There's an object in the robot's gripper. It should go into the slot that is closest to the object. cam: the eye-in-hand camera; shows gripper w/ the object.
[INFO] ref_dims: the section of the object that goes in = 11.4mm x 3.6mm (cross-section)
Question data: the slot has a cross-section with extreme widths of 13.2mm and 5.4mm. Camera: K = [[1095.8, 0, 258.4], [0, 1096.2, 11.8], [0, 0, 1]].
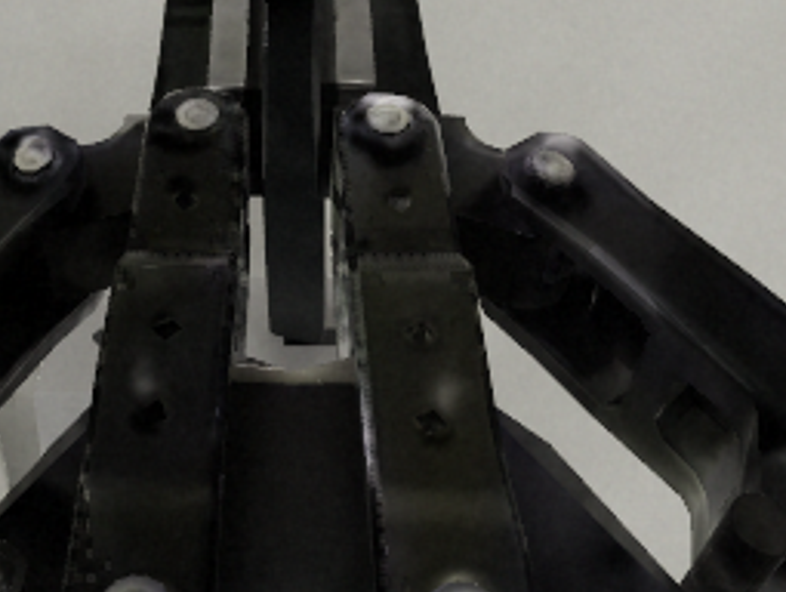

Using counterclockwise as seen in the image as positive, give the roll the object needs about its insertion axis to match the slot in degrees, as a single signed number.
12
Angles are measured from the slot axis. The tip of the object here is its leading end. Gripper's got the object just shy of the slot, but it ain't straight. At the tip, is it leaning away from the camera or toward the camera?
Away
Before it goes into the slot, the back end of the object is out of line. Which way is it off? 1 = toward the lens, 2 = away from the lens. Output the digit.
1
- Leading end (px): (297, 333)
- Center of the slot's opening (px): (316, 337)
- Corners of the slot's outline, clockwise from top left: (283, 327), (348, 328), (349, 346), (283, 346)
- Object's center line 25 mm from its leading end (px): (296, 246)
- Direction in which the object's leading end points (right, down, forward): [0.03, 0.82, 0.57]
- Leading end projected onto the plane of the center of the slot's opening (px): (297, 335)
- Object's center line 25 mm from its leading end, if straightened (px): (296, 230)
